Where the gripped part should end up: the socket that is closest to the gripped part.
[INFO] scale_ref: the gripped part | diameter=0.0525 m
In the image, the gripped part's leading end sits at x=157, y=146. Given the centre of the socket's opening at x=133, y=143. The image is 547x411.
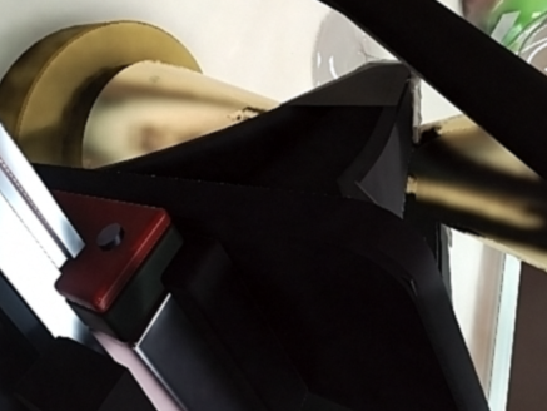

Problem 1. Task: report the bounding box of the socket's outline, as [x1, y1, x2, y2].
[62, 64, 190, 225]

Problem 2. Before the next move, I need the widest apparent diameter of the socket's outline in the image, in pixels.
164

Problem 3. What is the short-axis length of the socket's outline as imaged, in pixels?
126

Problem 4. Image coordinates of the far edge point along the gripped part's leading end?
x=215, y=155

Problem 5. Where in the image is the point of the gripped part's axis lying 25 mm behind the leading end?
x=218, y=151

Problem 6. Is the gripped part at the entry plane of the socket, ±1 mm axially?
no

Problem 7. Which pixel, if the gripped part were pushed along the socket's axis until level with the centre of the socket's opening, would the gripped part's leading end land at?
x=123, y=141

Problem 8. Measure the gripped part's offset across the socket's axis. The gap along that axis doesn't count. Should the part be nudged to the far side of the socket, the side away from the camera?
Yes

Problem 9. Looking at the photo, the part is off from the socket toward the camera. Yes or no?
Yes

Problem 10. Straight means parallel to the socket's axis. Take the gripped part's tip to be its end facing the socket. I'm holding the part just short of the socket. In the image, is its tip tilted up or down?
Down

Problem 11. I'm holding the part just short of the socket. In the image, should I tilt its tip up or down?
Up

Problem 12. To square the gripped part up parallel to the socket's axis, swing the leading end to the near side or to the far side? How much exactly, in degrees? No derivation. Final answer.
1° to the near side

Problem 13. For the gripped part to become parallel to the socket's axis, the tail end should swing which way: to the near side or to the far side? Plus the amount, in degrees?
1° to the far side
